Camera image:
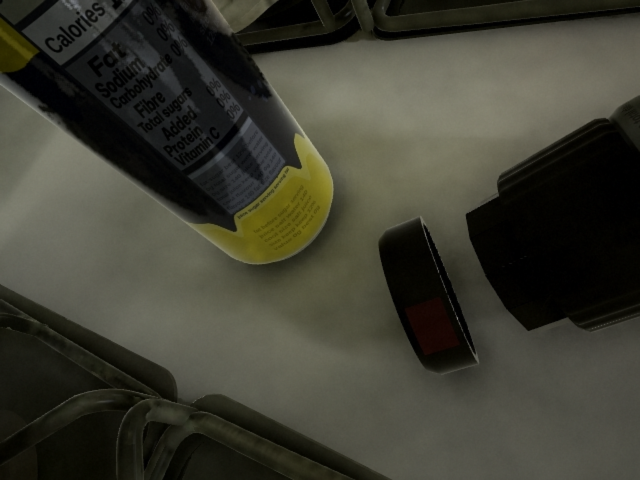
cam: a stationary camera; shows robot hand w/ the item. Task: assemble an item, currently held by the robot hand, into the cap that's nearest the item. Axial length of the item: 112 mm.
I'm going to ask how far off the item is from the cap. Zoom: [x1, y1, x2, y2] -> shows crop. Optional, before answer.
[310, 150, 640, 480]
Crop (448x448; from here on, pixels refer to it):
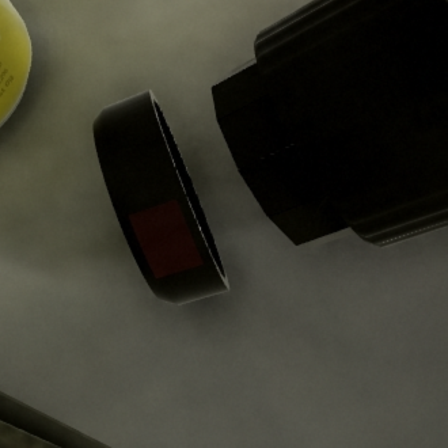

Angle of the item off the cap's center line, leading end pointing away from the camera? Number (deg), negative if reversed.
19

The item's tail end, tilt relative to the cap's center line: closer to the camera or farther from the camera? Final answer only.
closer

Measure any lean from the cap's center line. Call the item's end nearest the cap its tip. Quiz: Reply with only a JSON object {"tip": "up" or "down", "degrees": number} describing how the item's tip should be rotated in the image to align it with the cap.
{"tip": "up", "degrees": 5}

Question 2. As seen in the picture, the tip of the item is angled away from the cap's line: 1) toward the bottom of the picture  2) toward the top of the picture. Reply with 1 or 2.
1

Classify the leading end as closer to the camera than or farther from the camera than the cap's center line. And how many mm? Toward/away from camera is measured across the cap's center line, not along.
Hard to tell from this view: probably between 8.0 mm closer and 14.0 mm farther. A closer look or another angle would help.
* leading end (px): (263, 159)
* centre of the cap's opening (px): (188, 186)
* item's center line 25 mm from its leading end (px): (403, 96)
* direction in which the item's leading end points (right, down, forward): [-0.71, 0.45, 0.54]
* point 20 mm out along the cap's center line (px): (292, 150)
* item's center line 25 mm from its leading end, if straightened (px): (404, 110)
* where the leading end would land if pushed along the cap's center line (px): (188, 185)
